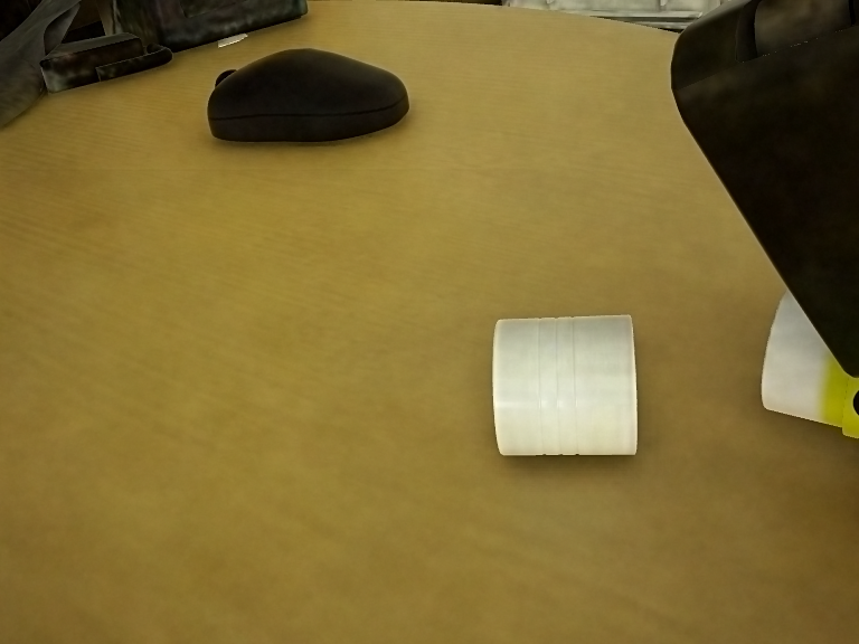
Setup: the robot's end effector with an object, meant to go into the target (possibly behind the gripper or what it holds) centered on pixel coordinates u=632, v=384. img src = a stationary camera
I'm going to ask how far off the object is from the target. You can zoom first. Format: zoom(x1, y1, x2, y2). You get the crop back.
zoom(519, 180, 859, 520)
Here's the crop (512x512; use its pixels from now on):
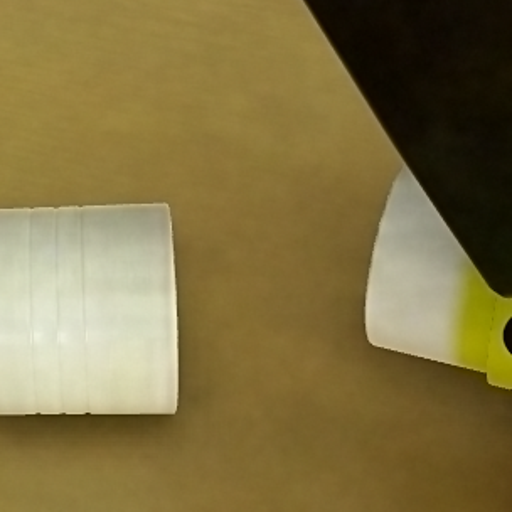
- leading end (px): (394, 247)
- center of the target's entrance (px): (171, 307)
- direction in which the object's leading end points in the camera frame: [-0.82, -0.20, 0.53]
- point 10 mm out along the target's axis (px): (245, 306)
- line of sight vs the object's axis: 79 degrees
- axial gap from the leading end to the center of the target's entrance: 29.0 mm
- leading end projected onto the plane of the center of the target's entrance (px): (171, 253)
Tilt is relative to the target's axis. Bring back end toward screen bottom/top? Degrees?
Toward screen top, 14°
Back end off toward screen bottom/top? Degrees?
Toward screen bottom, 14°
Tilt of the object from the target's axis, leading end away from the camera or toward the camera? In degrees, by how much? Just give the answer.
away, 22 degrees
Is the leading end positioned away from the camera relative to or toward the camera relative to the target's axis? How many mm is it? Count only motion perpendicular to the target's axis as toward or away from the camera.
Can't tell exactly from this view: probably between 21.0 mm toward and 2.0 mm toward. I'd look again from closer, or from another side.
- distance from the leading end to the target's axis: 8.9 mm
